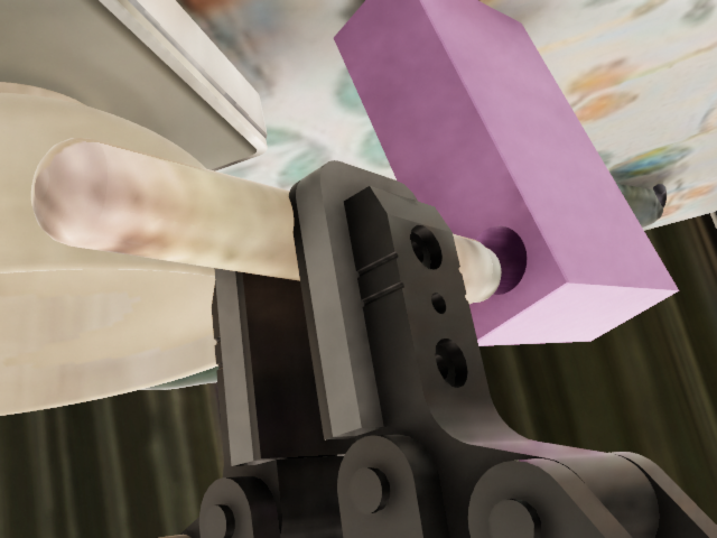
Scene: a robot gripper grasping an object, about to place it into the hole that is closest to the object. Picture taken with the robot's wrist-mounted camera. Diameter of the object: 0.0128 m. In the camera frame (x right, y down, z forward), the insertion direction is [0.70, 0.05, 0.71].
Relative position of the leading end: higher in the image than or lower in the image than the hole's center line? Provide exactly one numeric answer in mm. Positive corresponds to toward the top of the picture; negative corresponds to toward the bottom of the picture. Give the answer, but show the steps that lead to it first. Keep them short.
Leading end at [480, 275], hole at [496, 260]
Gap along the axis ≈ 2.2 mm
Pushed straight in, it lands at [486, 275]
Its miss has a component of 16.0 px toward the bottom of the picture
Scale that way ≈ 5.09 px/mm
Offset = 16.0 / 5.09 = 3.1 mm
So: -3.1

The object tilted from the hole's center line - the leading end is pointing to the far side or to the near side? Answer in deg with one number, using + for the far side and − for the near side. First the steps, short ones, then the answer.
If it were straight, the object would be seen about 35° from end-on
It's seen about 35° from end-on
Its back end leans 35 - 35 = 0°
So: 0

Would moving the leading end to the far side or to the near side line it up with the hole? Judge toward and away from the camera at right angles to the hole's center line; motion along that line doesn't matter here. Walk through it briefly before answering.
Leading end at [480, 275], hole at [496, 260]
Gap along the axis ≈ 2.2 mm
Pushed straight in, it lands at [486, 275]
Its miss has a component of 8.9 px to the far side
Scale that way ≈ 4.26 px/mm
Offset = 8.9 / 4.26 = 2.1 mm
So: Near side

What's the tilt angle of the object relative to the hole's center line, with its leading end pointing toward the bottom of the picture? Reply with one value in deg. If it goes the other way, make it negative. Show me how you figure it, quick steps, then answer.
Leading end at [480, 275]
50 mm back along its center line: [286, 234]
If it were straight, that would be at [282, 260]
The difference has a component of 26.2 px toward the top of the picture
At about 6.78 px/mm, that's 26.2 / 6.78 = 3.9 mm
Its back end leans asin(3.9 / 50) = 4° that way, so its leading end points toward the bottom of the picture
So: 4

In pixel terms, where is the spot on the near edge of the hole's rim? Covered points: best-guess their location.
[526, 262]

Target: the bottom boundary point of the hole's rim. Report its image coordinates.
[493, 294]

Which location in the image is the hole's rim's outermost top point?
[499, 225]

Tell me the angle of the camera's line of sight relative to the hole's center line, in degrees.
34 degrees

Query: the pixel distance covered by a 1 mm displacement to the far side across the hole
4.3

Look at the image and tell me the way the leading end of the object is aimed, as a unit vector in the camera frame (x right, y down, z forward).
[0.69, 0.12, 0.72]

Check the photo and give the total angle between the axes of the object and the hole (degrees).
4 degrees
